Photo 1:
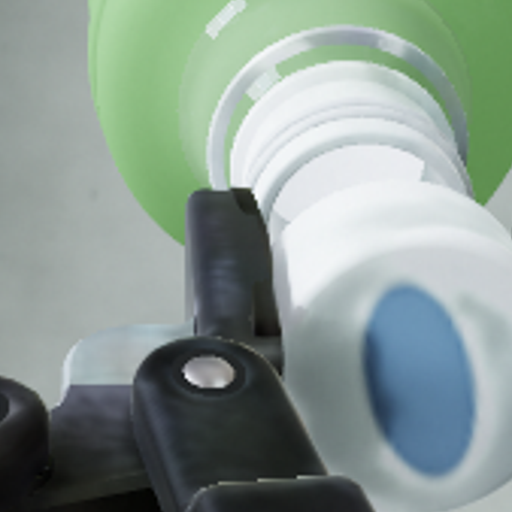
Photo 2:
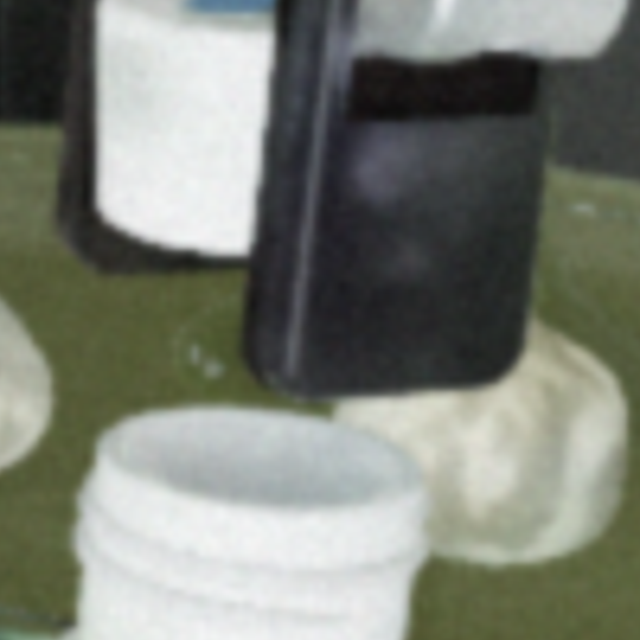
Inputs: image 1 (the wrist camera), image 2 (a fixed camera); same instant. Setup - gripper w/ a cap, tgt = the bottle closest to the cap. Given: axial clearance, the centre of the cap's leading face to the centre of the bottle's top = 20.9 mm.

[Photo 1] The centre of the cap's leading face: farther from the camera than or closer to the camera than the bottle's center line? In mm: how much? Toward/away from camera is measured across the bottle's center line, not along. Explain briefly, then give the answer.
Photo 1: leading end at (389, 318), bottle at (362, 234)
Photo 2: leading end at (291, 198), bottle at (262, 454)
Let g be the gap along the axis, d the offset away from photo 1's camera, and s the offset to the right in photo 1
s ≈ 0.0 mm
In photo 1 it looks 9.1 mm out along the axis: 0.44 g + 0.9 d = 9.1
In photo 2 it looks 19.9 mm out along the axis: 0.95 g + 0.23 d + 0.19 s = 19.9
Solving: g = 21.0 mm, d = -0.1 mm
Answer: Closer, 0.1 mm

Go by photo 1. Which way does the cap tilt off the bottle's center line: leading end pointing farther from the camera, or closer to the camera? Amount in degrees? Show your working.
Leading end at (389, 318)
10 mm back along its center line: (407, 354)
If it were straight, that would be at (405, 365)
The difference has a component of 9.9 px closer to the camera
At about 8.77 px/mm, that's 9.9 / 8.77 = 1.1 mm
Its rear end leans asin(1.1 / 10) = 6° that way, so its leading end points farther from the camera
Answer: Farther, 6 deg
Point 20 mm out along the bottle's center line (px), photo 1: (388, 315)
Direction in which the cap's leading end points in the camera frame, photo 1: [-0.10, -0.32, 0.94]
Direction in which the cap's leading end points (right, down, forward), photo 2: [-0.03, 0.98, 0.21]
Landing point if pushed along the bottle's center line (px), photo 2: (261, 455)
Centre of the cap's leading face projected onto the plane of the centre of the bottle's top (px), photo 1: (362, 233)

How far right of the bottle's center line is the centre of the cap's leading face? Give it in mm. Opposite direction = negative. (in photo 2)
-0.1

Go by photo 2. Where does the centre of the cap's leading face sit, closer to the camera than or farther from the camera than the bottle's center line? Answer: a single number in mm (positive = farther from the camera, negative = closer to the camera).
-0.1
